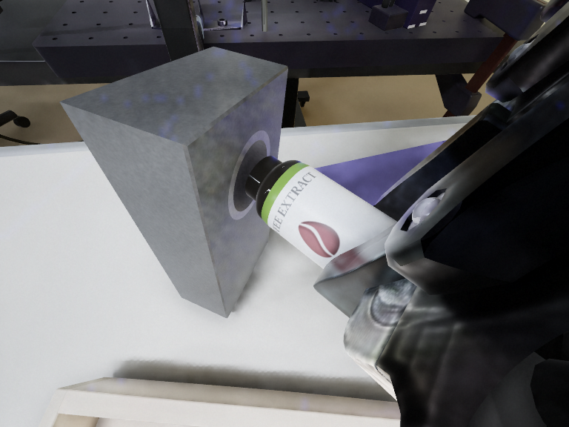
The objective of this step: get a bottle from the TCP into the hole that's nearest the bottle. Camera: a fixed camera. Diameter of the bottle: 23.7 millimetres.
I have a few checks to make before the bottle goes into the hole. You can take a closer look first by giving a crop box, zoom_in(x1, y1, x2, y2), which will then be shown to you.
zoom_in(180, 80, 430, 330)
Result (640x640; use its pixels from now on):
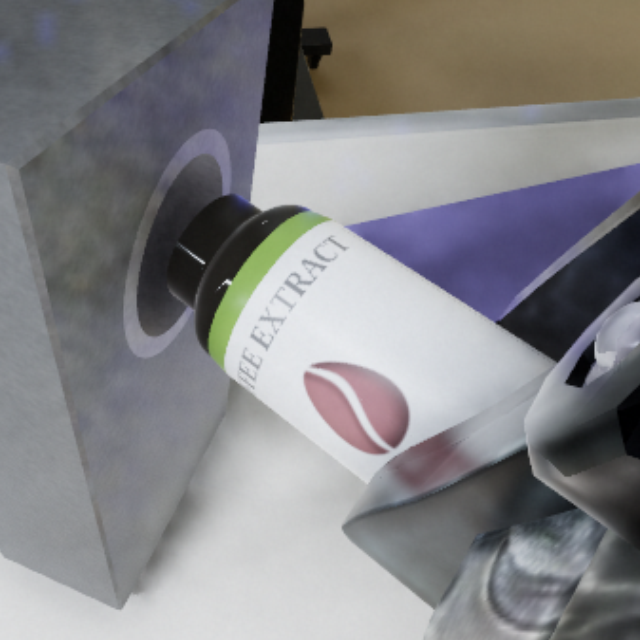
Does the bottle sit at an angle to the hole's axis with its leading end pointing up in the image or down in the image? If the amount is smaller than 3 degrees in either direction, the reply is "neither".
Up
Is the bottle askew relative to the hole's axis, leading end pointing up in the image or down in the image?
Up
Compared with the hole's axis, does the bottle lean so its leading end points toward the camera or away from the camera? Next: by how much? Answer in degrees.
Away, 11 degrees
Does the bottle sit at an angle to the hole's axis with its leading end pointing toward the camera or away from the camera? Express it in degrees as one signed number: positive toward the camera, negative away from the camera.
-11
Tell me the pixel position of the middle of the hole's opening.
(184, 248)
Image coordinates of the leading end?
(208, 247)
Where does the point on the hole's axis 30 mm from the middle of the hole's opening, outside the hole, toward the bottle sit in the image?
(391, 321)
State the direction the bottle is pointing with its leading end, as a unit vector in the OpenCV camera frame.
[-0.77, -0.57, 0.29]
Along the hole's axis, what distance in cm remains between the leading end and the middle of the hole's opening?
0.38 cm
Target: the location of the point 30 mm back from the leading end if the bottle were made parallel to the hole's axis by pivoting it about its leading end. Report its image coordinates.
(424, 322)
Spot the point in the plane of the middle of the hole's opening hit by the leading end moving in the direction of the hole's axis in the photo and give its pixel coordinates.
(183, 238)
